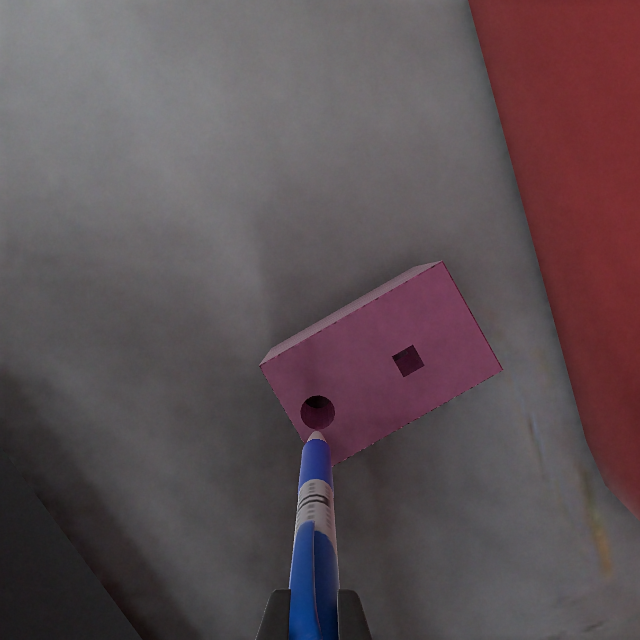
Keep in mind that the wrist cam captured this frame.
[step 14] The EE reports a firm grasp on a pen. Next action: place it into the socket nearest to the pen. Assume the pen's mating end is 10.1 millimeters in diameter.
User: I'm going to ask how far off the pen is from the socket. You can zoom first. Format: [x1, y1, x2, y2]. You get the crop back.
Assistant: [250, 350, 390, 490]
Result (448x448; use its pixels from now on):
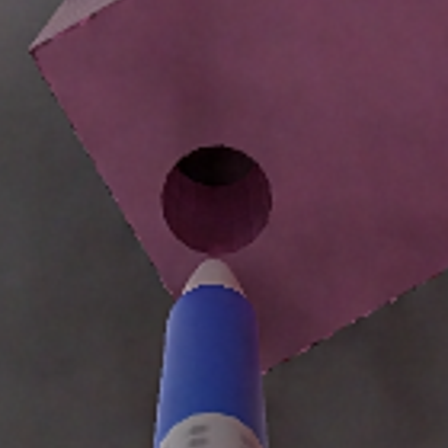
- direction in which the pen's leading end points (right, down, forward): [0.00, -0.06, 1.00]
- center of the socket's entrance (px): [216, 200]
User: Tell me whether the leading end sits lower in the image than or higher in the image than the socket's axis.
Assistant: lower
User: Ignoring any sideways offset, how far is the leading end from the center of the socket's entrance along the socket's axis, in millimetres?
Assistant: Hard to tell when looking along the axis: probably 0 to 10 mm. A side view would help.
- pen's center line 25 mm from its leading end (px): [212, 338]
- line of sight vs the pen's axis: 16°
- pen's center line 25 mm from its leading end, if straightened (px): [214, 339]
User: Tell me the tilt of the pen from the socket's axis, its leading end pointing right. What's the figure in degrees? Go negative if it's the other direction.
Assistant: 0
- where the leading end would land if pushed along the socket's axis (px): [213, 269]
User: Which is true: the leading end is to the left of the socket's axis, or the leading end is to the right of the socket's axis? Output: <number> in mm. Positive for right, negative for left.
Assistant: 0
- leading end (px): [213, 275]
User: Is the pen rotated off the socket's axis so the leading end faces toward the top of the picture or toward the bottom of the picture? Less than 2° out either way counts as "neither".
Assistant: neither
